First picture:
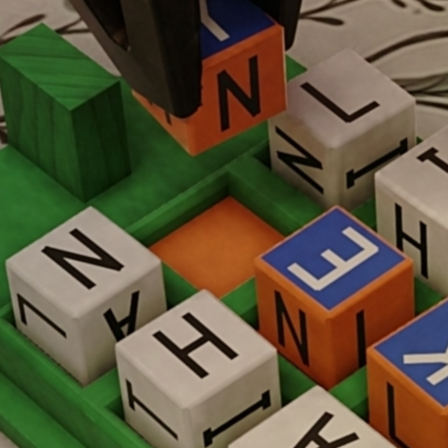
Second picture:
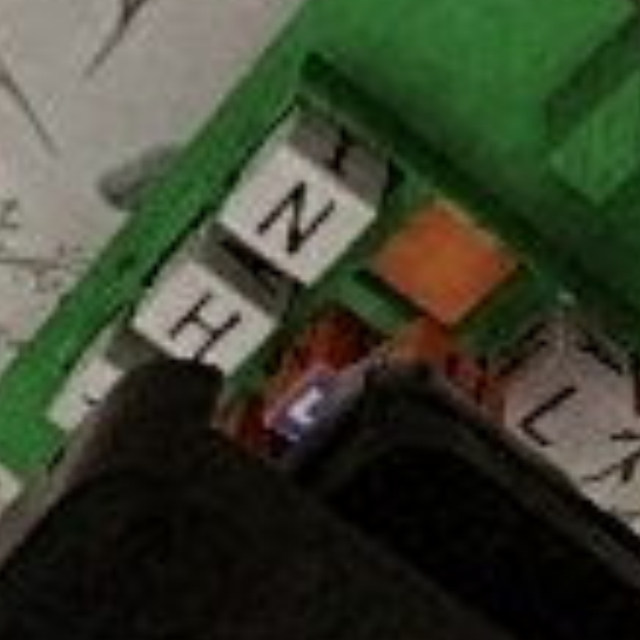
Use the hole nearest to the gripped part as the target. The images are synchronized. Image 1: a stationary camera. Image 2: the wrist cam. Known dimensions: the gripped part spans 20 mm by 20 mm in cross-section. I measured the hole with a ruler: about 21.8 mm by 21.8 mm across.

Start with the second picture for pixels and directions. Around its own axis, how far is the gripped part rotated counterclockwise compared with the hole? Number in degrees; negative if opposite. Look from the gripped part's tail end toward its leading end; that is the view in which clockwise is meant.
-7
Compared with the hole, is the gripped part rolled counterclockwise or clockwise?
Clockwise
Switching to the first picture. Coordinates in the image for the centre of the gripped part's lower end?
(209, 103)
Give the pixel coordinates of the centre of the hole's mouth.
(221, 234)
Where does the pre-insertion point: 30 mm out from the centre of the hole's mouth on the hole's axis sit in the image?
(209, 111)
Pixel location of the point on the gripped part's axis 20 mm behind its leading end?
(203, 17)
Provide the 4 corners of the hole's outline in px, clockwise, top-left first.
(130, 234), (228, 171), (313, 235), (214, 300)
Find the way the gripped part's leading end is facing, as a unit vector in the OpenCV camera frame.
[0.09, 0.69, 0.72]
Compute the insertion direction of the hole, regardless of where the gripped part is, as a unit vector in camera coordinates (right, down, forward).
[0.11, 0.71, 0.69]
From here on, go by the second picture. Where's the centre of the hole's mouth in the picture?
(440, 275)
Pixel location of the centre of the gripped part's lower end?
(423, 383)
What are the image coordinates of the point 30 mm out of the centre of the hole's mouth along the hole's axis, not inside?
(424, 375)
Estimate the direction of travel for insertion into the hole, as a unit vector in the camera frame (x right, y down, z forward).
[0.12, -0.47, 0.88]
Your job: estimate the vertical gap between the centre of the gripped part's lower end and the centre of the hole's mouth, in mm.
31.8 mm
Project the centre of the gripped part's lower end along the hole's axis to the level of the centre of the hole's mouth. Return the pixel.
(440, 276)
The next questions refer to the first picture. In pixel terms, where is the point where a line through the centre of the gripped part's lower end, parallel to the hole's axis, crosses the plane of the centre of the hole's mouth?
(222, 234)
